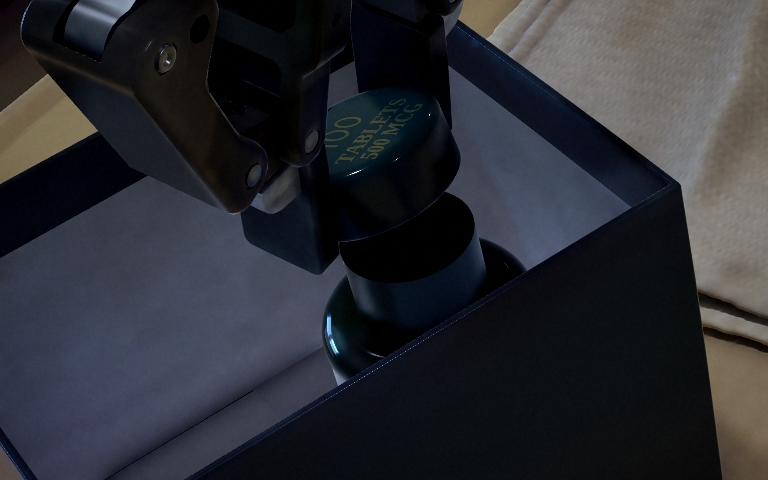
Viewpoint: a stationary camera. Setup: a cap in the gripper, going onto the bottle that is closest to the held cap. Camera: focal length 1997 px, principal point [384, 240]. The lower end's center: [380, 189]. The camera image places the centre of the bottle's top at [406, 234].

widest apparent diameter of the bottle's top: 138 px
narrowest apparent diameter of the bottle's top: 90 px
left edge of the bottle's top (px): [339, 253]
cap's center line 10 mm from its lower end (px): [362, 153]
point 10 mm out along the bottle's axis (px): [397, 201]
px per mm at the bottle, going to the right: 4.5
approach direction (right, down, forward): [0.21, 0.73, 0.65]
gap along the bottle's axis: 8 mm
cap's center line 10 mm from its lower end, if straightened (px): [370, 155]

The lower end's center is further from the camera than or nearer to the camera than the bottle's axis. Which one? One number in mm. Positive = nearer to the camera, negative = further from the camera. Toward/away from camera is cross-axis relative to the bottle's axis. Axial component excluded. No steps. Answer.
-9

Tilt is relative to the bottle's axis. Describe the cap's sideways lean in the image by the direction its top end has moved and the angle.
Left, 9°

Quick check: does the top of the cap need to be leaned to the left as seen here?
No.

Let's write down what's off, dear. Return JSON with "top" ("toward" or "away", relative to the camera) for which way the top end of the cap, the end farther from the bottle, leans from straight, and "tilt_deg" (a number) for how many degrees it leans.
{"top": "away", "tilt_deg": 12}

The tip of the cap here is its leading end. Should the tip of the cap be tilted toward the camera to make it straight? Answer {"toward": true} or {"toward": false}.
{"toward": false}
